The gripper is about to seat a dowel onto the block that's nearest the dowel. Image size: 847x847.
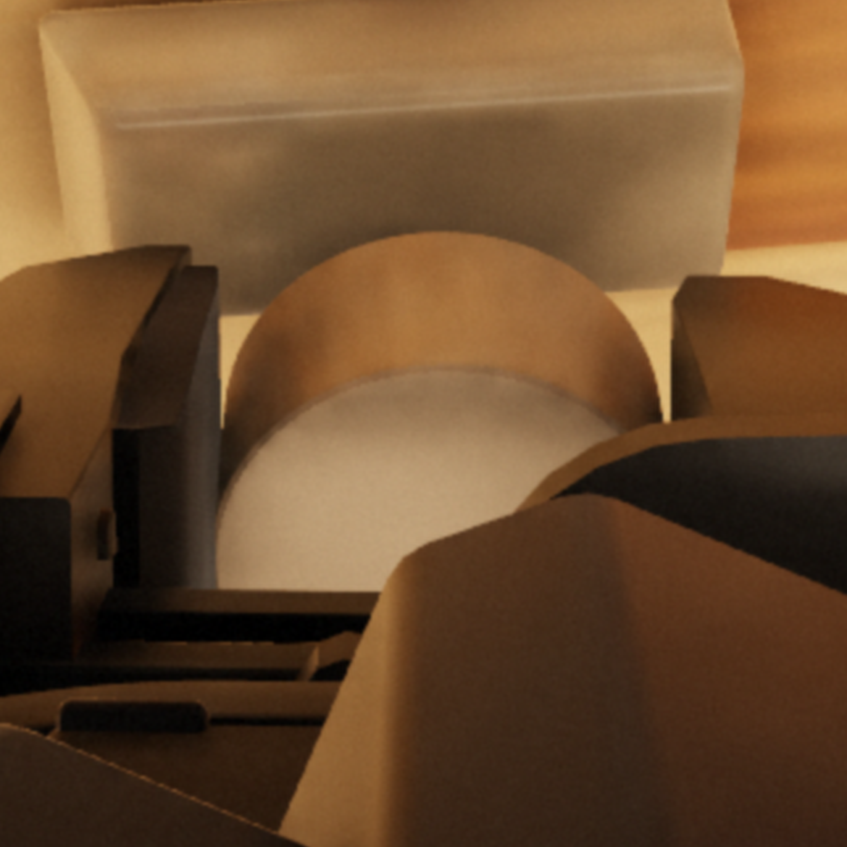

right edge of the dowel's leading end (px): [658, 395]
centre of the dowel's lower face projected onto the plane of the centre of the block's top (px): [426, 286]
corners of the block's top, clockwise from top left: [91, 119], [751, 76], [725, 297], [118, 338]
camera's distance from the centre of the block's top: 16.3 cm

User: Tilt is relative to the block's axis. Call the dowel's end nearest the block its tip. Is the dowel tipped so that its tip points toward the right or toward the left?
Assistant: Its tip points toward the right.
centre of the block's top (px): [423, 212]
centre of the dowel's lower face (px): [441, 414]

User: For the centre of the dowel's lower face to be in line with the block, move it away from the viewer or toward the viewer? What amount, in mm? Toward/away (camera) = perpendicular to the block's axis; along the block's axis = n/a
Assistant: toward, 7.3 mm

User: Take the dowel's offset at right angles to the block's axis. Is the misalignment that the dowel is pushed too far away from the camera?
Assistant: Yes
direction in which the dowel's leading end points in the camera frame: [0.02, -0.38, 0.92]

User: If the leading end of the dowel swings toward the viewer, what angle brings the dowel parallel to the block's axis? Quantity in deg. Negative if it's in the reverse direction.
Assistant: +18

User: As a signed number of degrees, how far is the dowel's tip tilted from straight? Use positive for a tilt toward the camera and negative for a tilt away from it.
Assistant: -18°
